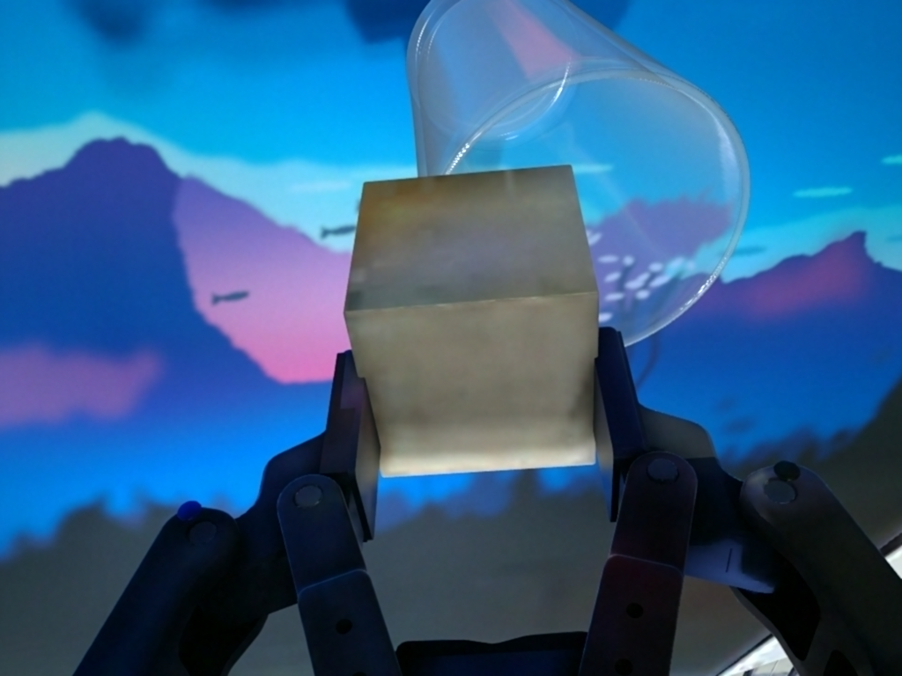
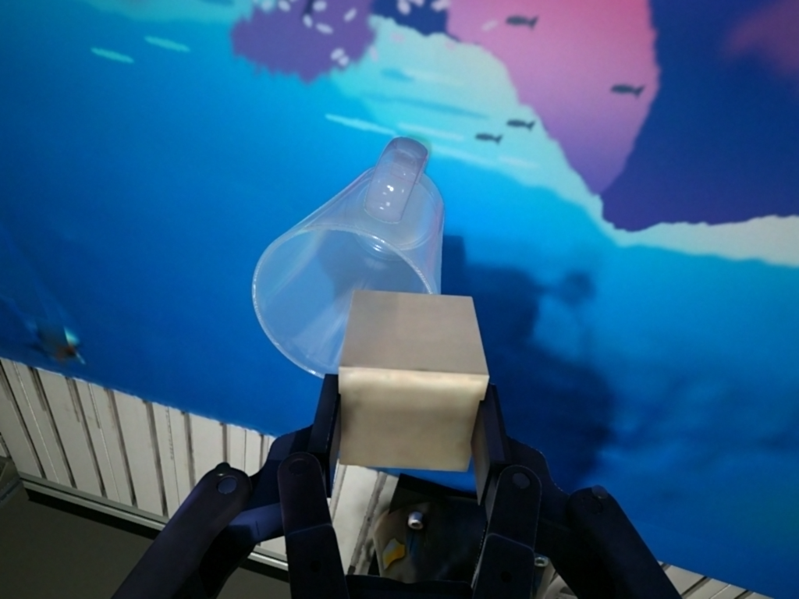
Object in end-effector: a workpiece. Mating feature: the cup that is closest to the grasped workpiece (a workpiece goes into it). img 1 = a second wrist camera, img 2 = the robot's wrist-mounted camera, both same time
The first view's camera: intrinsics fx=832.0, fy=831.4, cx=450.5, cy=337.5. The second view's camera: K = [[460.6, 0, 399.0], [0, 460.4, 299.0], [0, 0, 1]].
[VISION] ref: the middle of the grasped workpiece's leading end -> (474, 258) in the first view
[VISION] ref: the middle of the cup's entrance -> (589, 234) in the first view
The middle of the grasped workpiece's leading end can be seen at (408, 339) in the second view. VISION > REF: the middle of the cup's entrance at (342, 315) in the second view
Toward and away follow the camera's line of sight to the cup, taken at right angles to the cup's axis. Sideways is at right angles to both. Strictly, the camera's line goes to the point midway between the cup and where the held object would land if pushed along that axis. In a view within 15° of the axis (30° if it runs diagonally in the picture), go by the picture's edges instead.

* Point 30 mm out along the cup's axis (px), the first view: (626, 299)
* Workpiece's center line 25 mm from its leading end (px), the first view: (476, 319)
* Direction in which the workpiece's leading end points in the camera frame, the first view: [0.00, -0.65, 0.76]
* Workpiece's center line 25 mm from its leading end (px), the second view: (408, 377)
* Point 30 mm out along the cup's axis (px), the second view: (321, 356)
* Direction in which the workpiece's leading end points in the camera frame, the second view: [0.02, -0.55, 0.84]
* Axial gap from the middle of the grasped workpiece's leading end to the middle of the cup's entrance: 5.9 mm
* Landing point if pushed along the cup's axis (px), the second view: (410, 331)
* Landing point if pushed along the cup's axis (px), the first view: (470, 245)

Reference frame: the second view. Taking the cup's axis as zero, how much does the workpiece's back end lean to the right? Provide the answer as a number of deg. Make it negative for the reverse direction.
9

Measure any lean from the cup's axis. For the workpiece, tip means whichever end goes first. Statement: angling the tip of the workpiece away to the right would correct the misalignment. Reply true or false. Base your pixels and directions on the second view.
true

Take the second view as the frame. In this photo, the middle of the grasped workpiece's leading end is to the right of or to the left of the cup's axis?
Right

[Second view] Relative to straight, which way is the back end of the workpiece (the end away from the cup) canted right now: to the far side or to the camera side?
Camera side

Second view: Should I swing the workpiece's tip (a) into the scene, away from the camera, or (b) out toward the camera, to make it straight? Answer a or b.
b
